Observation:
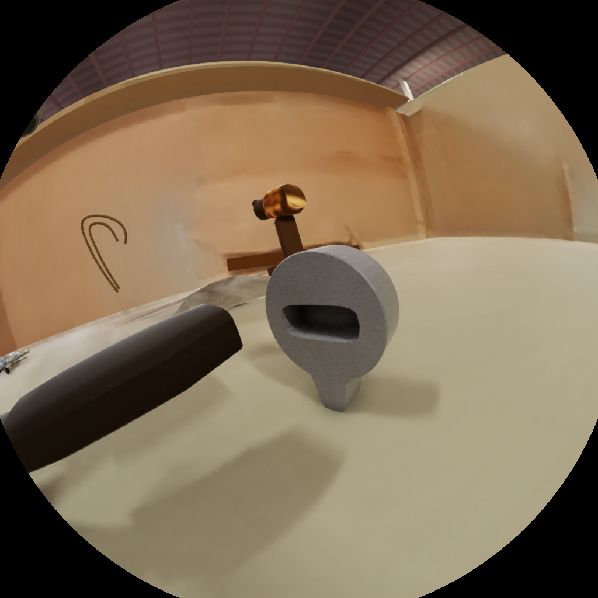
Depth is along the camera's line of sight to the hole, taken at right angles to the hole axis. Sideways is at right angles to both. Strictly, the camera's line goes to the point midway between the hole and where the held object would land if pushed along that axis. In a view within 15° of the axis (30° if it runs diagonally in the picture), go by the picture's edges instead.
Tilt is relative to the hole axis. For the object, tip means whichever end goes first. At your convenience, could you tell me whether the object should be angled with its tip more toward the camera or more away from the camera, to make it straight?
Away
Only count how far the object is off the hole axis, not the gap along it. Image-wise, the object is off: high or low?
High
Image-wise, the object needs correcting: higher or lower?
Lower
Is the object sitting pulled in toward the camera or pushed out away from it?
Pushed out away from the camera, 11.0 mm.
